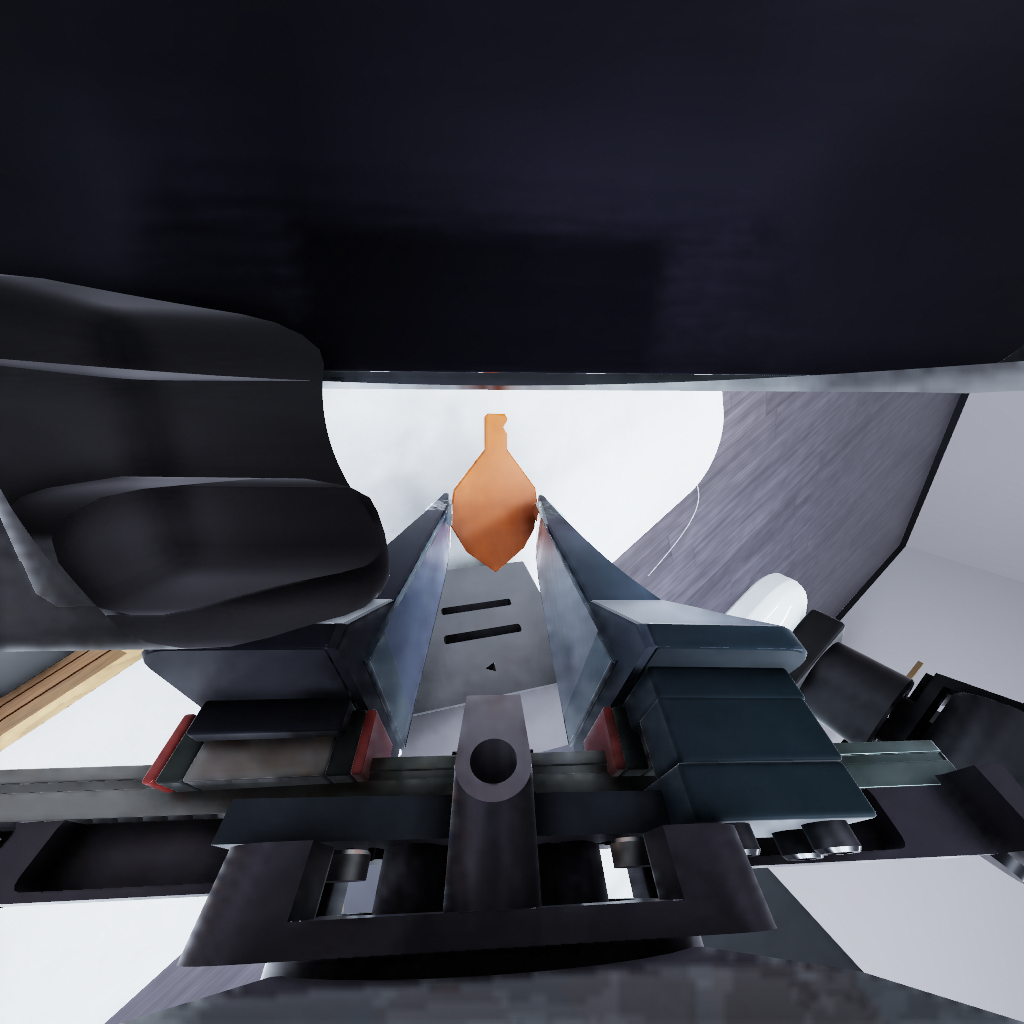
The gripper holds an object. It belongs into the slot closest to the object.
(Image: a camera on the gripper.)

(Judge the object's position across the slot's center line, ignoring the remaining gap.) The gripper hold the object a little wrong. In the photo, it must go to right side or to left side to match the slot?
Left side
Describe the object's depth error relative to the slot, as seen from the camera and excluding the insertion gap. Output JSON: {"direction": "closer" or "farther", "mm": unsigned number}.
{"direction": "farther", "mm": 1.6}
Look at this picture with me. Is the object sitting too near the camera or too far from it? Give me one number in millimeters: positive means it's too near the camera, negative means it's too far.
-1.6 mm
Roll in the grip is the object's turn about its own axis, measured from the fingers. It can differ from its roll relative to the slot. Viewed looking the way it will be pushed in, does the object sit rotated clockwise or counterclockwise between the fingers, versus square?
counterclockwise
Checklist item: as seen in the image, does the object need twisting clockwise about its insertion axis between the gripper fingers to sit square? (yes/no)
Yes
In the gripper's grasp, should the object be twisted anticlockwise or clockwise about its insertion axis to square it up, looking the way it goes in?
Clockwise
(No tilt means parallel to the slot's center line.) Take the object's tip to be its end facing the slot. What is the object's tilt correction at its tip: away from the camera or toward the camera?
The tip needs 12° away from the camera.
